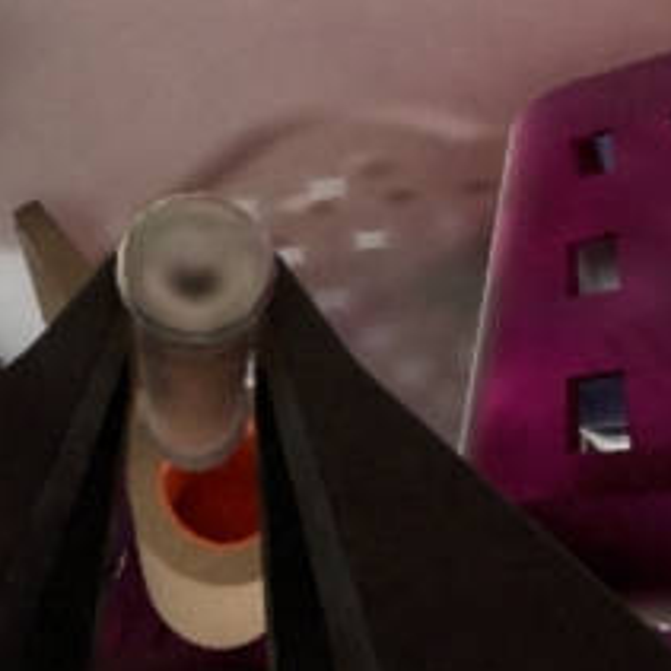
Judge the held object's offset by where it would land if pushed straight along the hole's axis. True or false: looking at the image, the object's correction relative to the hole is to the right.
True

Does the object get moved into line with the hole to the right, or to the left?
right

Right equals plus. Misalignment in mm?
-5 mm

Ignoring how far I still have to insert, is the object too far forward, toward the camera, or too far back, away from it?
It's too far back.

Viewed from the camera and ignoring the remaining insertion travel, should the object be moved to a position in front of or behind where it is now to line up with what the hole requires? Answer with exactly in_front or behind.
in_front

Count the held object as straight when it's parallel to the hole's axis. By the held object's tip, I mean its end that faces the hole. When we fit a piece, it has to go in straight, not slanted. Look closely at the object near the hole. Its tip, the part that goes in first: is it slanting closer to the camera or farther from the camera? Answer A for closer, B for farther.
B

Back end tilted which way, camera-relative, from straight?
Toward the camera.
